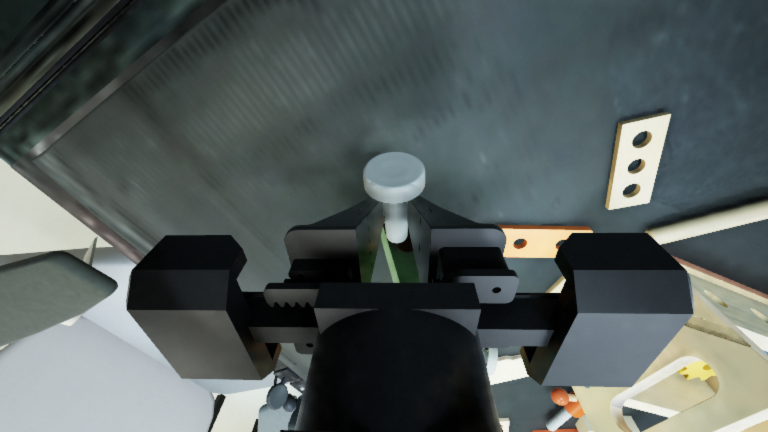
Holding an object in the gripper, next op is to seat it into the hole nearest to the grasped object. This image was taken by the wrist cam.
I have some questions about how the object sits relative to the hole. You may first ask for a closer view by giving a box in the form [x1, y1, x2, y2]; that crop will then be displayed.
[350, 170, 450, 270]
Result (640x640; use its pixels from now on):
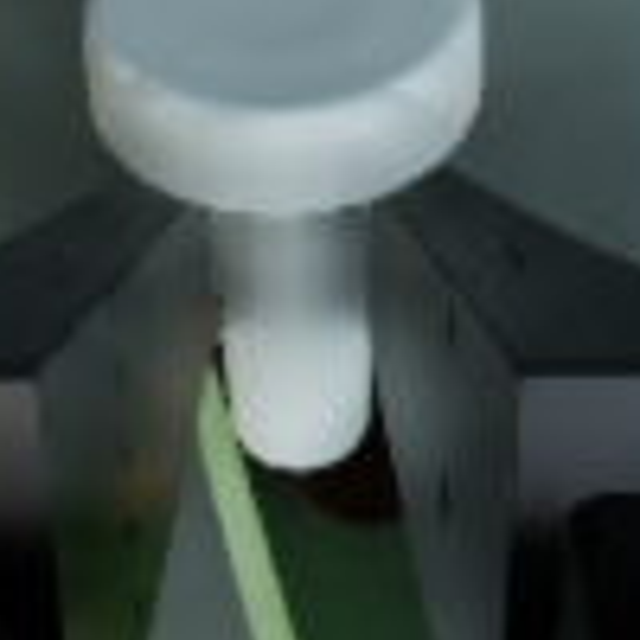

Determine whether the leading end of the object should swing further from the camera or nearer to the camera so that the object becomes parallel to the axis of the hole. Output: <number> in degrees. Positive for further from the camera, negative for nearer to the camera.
3

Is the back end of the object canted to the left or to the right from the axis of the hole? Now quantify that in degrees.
0°
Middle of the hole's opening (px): (366, 459)
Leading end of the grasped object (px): (300, 418)
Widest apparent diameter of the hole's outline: 154 px
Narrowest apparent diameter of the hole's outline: 124 px
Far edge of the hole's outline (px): (365, 398)
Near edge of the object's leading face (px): (300, 471)
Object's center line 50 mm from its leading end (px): (281, 32)
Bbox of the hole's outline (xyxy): [290, 398, 444, 523]
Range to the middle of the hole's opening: 20.5 cm
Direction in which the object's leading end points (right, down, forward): [0.06, 0.69, 0.72]
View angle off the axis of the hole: 36°
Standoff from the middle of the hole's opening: 5.2 mm
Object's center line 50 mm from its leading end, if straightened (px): (286, 52)
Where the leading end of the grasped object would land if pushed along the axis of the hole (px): (301, 448)
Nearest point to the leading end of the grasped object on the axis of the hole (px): (367, 428)
